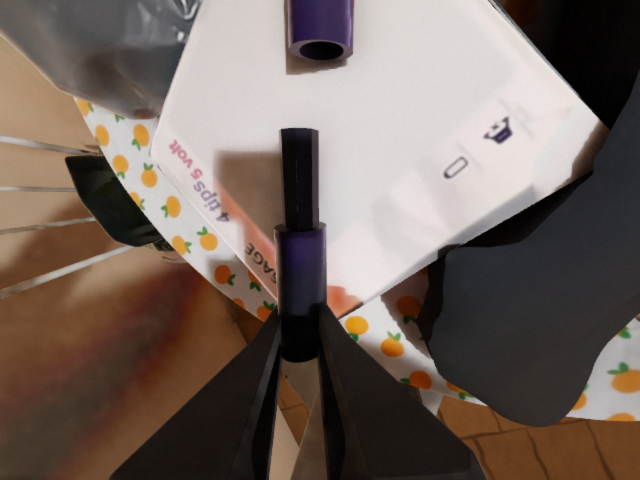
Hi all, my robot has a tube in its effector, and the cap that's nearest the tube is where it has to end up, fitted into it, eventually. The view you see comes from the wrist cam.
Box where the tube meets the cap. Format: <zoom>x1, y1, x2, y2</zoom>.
<zoom>110, 0, 470, 360</zoom>
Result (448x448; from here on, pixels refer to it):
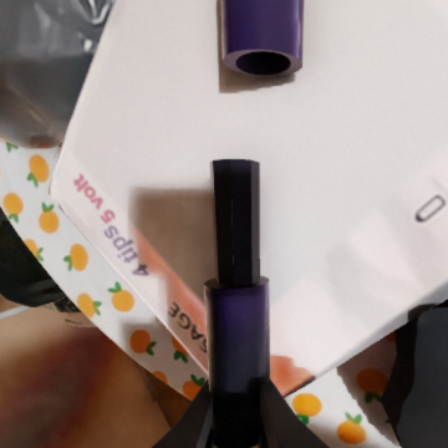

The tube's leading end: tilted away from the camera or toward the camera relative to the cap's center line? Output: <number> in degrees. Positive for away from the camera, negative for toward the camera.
1.8

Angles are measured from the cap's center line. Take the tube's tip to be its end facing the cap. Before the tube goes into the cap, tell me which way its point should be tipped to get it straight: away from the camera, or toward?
Toward

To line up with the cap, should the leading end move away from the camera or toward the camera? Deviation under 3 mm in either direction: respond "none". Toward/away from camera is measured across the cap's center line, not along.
away

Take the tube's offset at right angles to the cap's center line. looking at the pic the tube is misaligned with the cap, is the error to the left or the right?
to the left
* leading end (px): (234, 162)
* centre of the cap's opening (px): (263, 63)
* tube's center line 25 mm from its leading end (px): (236, 253)
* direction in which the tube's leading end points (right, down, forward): [0.00, -0.95, -0.31]
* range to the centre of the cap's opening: 9.6 cm
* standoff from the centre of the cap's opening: 24 mm
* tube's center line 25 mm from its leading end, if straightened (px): (237, 253)
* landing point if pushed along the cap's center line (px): (231, 55)
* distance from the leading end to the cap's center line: 9 mm
